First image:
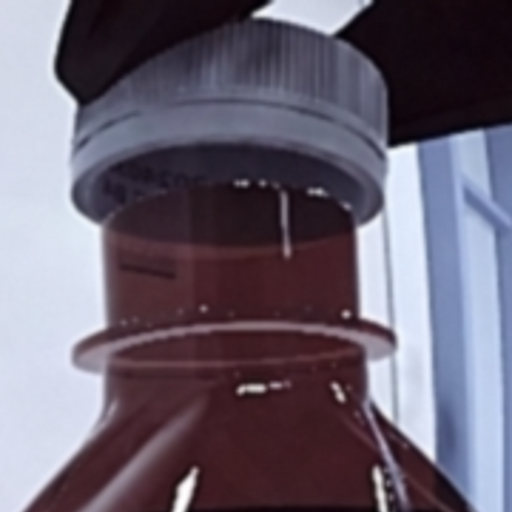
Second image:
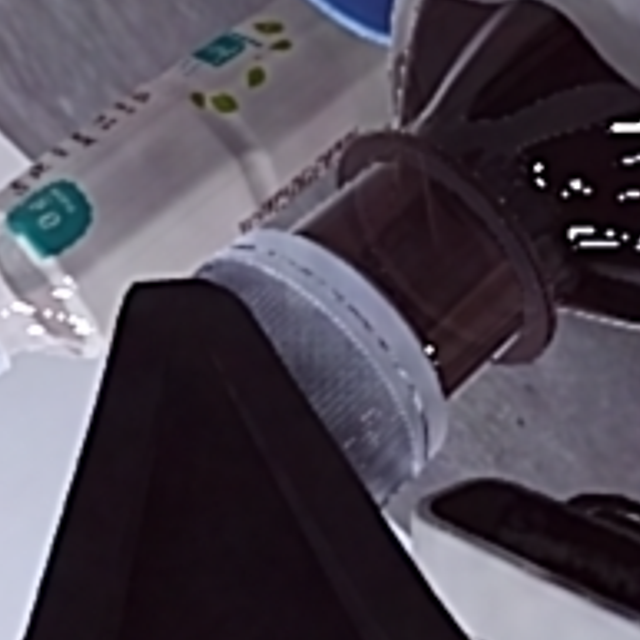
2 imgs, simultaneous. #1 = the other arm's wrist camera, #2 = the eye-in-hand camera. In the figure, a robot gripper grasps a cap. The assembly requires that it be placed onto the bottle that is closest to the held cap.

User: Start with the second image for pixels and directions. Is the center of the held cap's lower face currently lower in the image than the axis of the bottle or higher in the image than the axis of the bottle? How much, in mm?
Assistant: 0 mm
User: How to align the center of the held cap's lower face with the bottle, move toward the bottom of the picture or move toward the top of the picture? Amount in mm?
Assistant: 0 mm
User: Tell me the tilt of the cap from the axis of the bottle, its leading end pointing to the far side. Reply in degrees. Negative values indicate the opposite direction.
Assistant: 4
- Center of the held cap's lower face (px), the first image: [227, 200]
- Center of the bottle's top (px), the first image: [228, 225]
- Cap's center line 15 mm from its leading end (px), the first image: [232, 87]
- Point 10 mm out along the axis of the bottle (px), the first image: [225, 144]
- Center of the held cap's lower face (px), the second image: [335, 347]
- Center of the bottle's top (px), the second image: [354, 329]
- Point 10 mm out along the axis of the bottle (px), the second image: [285, 389]
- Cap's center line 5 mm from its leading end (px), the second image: [302, 377]
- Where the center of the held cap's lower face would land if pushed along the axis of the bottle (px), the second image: [354, 330]
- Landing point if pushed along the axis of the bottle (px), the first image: [228, 224]
